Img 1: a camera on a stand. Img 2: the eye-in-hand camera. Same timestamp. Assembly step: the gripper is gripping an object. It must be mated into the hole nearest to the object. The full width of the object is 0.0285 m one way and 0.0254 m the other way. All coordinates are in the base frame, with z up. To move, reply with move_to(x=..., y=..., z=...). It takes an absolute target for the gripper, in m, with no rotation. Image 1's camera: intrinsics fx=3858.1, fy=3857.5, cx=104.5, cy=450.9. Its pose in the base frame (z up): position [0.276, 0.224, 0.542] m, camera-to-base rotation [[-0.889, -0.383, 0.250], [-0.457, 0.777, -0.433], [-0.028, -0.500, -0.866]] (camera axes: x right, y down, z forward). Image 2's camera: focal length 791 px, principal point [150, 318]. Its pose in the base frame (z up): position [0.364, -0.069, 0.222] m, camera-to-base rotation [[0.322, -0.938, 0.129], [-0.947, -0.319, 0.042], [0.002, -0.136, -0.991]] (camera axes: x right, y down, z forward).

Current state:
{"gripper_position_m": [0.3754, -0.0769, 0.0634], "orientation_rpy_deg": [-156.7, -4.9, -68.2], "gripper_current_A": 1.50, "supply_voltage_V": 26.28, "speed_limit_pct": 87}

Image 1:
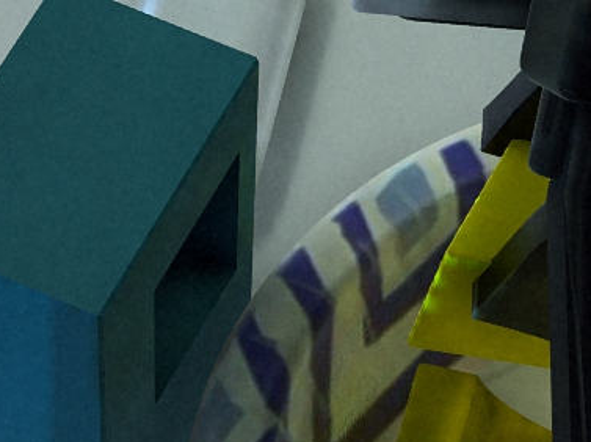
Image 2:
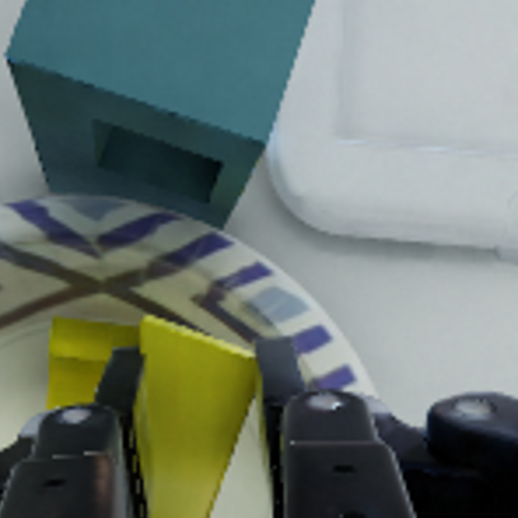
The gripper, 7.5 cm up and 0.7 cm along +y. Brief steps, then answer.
Now at [0.3754, -0.0769, 0.0634]
Move by [0.0000, 0.0070, 0.0750]
x: 0.3754 + 0.0000 = 0.3754
y: -0.0769 + 0.0070 = -0.0699
z: 0.0634 + 0.0750 = 0.1384
So: move_to(x=0.3754, y=-0.0699, z=0.1384)
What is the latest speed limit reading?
87%
